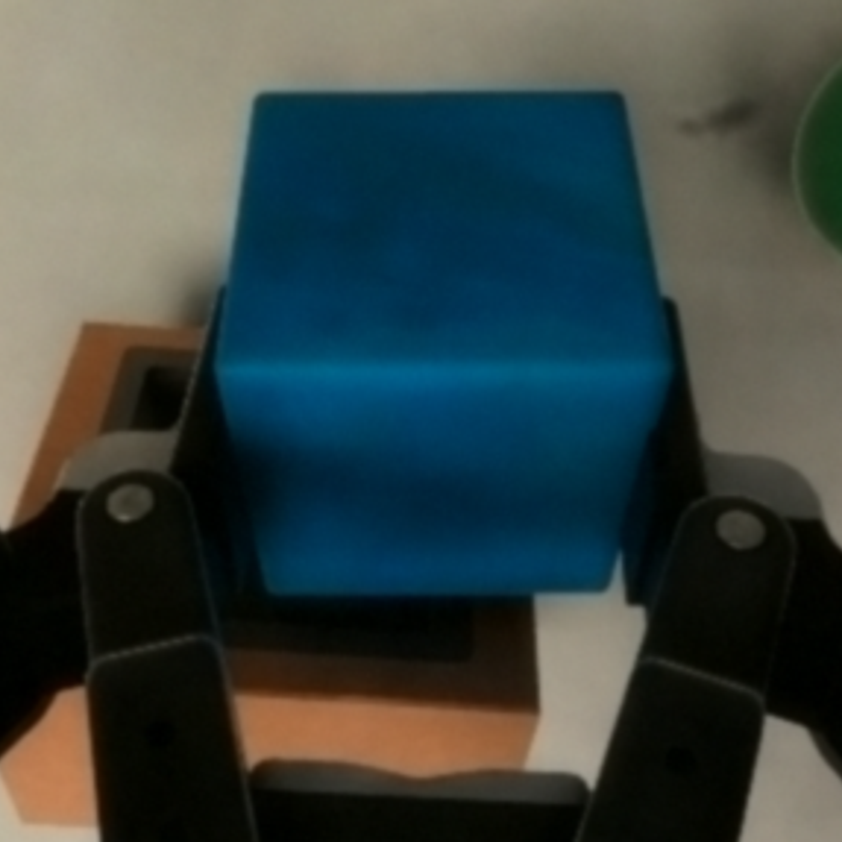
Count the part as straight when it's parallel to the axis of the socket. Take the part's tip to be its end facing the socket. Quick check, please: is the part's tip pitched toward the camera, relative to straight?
No

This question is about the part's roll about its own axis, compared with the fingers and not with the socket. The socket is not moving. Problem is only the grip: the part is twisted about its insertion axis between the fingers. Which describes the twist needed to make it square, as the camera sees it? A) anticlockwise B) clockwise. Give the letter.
B

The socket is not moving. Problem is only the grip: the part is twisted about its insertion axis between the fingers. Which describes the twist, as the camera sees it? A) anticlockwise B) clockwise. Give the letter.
A

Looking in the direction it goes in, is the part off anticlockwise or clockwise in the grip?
anticlockwise

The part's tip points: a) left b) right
b

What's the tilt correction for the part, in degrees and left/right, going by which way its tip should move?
5° left

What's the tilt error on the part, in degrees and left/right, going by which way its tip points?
5° right

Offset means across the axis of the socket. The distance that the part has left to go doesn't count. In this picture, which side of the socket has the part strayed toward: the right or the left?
It has strayed toward the right.

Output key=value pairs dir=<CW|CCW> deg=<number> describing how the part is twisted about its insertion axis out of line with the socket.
dir=CCW deg=2

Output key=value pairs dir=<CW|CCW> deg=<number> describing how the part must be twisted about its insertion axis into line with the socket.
dir=CW deg=2
